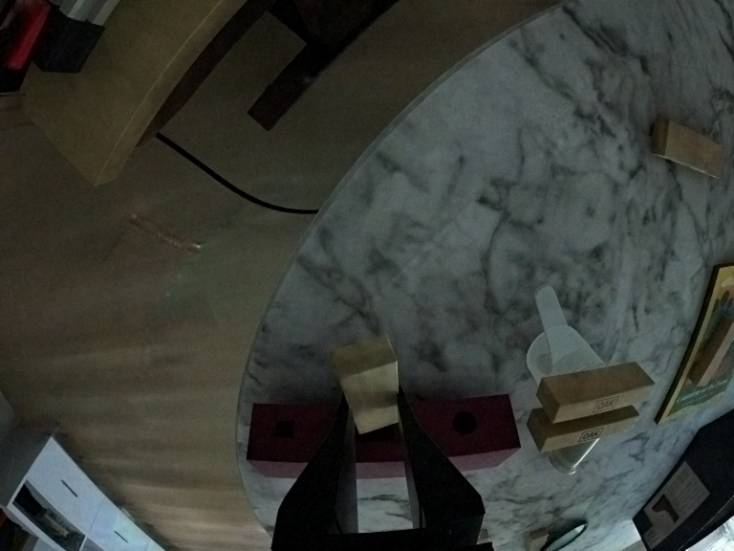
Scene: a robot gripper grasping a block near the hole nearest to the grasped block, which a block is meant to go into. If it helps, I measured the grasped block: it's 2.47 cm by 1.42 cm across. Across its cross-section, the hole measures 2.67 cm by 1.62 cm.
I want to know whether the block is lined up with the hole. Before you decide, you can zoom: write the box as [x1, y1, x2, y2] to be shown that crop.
[290, 340, 440, 490]
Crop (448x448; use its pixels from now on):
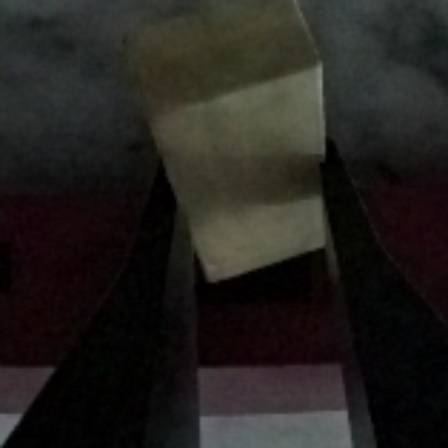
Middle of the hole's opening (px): (256, 266)
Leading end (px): (257, 234)
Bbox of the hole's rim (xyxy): [190, 228, 323, 304]
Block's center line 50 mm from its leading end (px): (235, 127)
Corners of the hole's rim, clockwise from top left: (190, 232), (318, 228), (323, 299), (192, 304)
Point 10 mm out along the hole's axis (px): (257, 249)
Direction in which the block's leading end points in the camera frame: [0.09, 0.67, 0.73]
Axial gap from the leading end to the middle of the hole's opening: 13.7 mm
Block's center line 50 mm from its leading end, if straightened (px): (266, 120)
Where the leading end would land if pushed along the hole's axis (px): (256, 257)

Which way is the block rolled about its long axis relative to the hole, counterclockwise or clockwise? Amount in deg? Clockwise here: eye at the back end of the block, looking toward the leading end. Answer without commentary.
Counterclockwise, 15°

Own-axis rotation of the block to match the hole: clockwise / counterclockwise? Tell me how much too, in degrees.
Clockwise, 15°

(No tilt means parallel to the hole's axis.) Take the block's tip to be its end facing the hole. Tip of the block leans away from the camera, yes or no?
Yes

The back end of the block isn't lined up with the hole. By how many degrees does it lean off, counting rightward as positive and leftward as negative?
-5°

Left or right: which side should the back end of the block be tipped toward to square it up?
Right

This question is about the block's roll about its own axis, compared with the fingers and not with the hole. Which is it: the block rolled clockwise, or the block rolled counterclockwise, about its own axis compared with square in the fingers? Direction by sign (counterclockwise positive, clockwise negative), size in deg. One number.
+14

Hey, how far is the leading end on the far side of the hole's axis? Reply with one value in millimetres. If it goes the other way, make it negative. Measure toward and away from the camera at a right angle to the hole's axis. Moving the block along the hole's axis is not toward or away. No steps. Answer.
+1.9
